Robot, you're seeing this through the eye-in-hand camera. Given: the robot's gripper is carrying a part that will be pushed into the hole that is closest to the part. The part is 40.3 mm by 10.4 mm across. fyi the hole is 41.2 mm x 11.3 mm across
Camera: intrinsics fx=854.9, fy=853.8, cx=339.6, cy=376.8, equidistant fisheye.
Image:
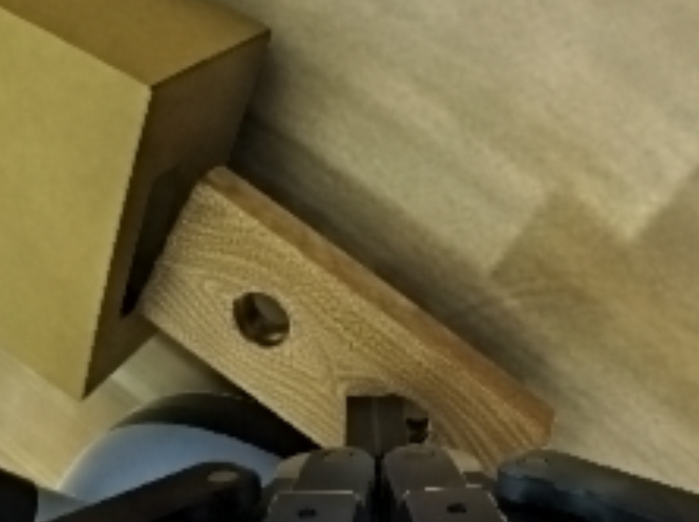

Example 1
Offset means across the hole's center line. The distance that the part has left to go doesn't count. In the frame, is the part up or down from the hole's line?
It's up from the line in the frame.

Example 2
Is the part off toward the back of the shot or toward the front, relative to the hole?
Toward the back

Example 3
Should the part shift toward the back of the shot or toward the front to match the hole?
Toward the front

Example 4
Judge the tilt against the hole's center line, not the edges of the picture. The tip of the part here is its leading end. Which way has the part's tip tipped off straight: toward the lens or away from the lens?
Toward the lens, by 7°.

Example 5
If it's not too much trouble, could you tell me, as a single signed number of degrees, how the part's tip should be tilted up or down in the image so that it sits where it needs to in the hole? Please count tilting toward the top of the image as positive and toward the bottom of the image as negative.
-4°

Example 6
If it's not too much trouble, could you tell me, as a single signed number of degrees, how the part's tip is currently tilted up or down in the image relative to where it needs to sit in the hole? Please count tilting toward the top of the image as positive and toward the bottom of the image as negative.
+4°

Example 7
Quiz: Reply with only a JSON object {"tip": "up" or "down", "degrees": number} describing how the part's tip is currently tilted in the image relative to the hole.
{"tip": "up", "degrees": 4}
